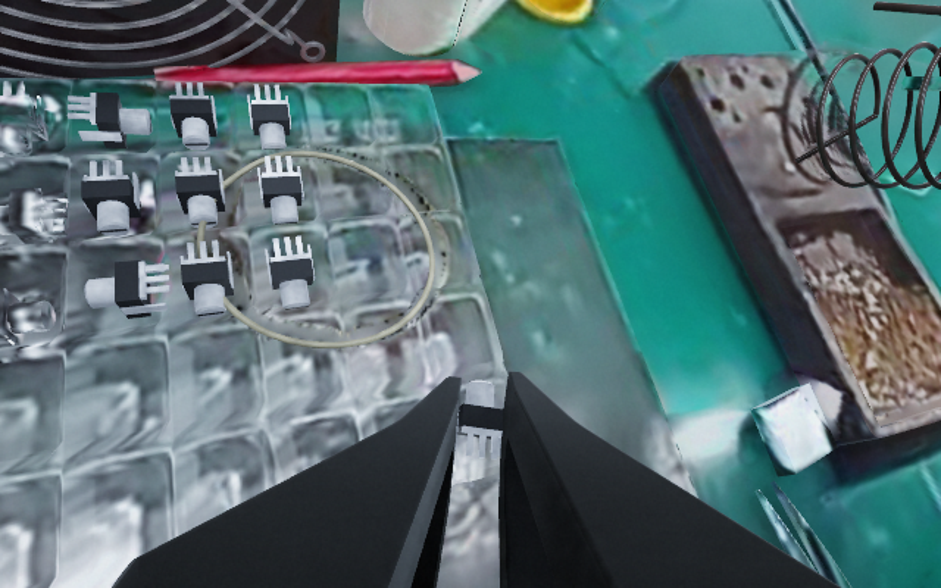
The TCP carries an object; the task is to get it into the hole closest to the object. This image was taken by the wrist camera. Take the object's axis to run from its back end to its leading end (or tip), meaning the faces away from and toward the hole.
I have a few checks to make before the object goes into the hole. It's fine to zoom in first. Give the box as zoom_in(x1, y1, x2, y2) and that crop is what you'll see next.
zoom_in(330, 310, 600, 580)
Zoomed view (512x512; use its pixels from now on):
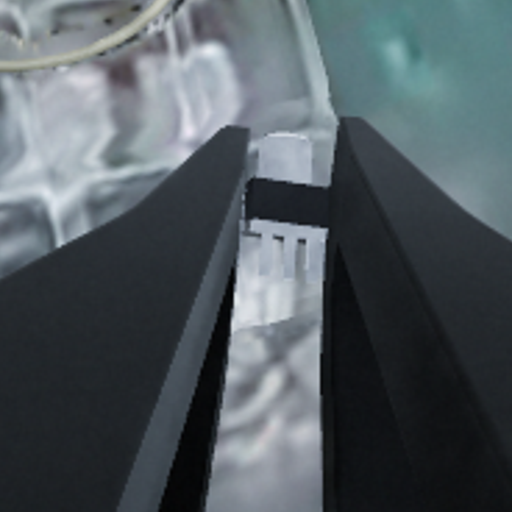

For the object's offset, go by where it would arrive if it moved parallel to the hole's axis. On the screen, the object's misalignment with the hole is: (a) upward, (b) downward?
(b) downward

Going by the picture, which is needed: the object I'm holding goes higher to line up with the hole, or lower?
higher

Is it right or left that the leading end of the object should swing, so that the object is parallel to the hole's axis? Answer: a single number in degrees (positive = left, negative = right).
0
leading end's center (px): (269, 219)
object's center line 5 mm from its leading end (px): (282, 211)
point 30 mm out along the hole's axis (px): (374, 150)
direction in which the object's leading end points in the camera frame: [-0.27, 0.40, 0.87]
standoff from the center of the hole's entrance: 9 mm
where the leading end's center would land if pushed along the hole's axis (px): (249, 234)
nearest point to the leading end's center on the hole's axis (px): (311, 194)
